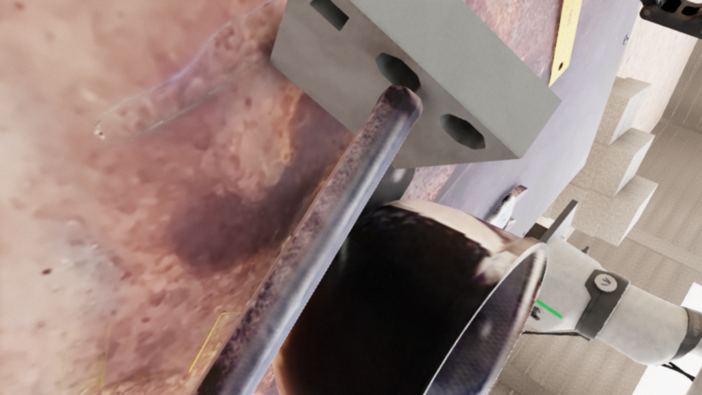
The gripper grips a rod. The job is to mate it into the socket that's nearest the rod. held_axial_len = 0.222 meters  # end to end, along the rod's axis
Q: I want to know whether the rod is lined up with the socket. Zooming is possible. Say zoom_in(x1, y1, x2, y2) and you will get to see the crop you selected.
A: zoom_in(270, 0, 520, 250)
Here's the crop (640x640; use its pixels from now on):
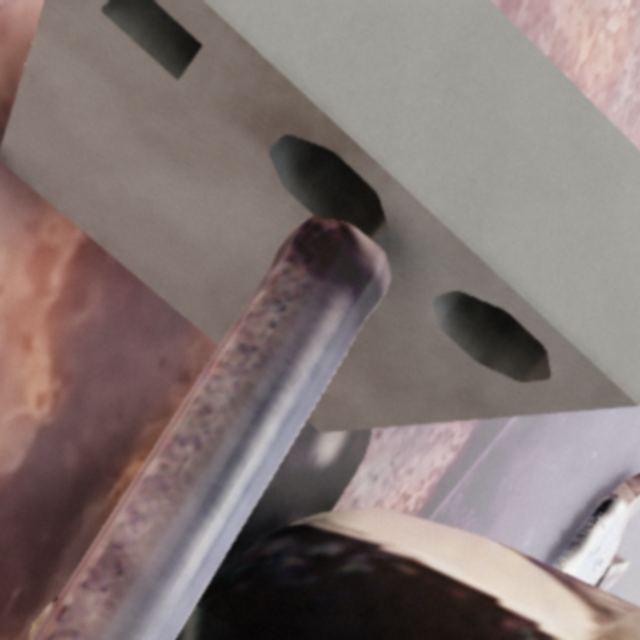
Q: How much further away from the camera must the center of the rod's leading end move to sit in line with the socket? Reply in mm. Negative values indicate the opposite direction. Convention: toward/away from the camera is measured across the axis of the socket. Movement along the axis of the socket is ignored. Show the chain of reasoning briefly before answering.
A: Leading end at (346, 246), socket at (328, 189)
Gap along the axis ≈ 3.2 mm
Pushed straight in, it lands at (363, 224)
Its miss has a component of 4.8 px away from the camera
Scale that way ≈ 3.71 px/mm
Offset = 4.8 / 3.71 = 1.3 mm
So: -1.3
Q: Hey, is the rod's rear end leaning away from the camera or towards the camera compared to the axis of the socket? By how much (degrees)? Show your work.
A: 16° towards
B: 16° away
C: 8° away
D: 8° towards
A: If it were straight, the rod would be seen about 68° from end-on
It's seen about 60° from end-on
Its rear end leans 68 - 60 = 8° towards the camera, so its leading end points away from the camera
So: D
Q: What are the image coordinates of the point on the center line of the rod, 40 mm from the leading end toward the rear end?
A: (161, 544)
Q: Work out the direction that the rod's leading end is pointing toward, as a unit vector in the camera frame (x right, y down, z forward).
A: [0.50, -0.82, 0.27]
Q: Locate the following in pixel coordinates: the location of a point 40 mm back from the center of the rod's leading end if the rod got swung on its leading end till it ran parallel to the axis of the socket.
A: (128, 532)
